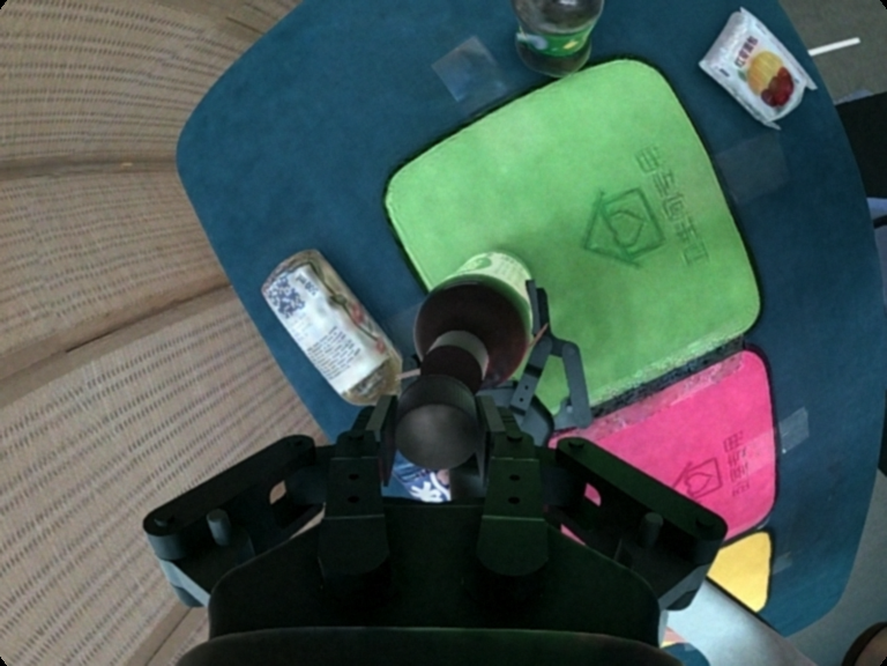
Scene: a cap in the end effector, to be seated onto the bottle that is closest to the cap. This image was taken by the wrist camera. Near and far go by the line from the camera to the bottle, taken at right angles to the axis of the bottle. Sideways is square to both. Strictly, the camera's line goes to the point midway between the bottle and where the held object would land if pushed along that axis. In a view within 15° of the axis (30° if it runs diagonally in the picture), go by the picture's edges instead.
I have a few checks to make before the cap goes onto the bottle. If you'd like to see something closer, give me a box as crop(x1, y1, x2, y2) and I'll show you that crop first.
crop(330, 300, 520, 490)
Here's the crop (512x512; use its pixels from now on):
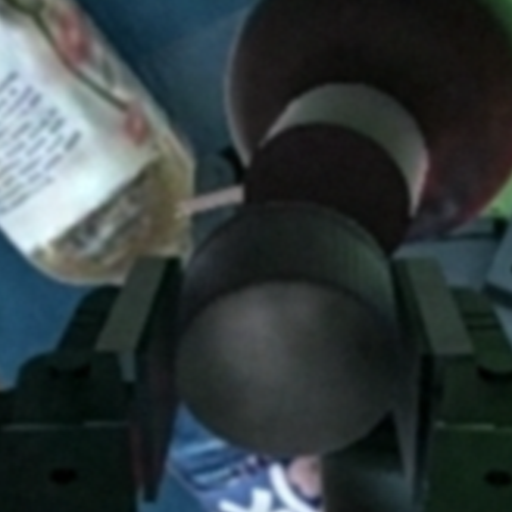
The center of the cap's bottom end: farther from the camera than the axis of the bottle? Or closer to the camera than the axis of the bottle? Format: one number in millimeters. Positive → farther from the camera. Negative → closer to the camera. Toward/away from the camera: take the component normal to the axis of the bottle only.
11.5
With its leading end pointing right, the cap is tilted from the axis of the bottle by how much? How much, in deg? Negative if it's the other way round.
-14
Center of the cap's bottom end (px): (287, 291)
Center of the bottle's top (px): (325, 203)
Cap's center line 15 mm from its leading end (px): (287, 345)
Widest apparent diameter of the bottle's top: 172 px
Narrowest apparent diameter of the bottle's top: 152 px
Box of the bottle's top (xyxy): [242, 121, 411, 279]
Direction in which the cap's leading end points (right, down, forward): [-0.01, -0.35, 0.94]
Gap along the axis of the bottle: 10.5 mm
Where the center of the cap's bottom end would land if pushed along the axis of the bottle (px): (303, 261)
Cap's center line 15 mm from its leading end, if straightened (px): (261, 341)
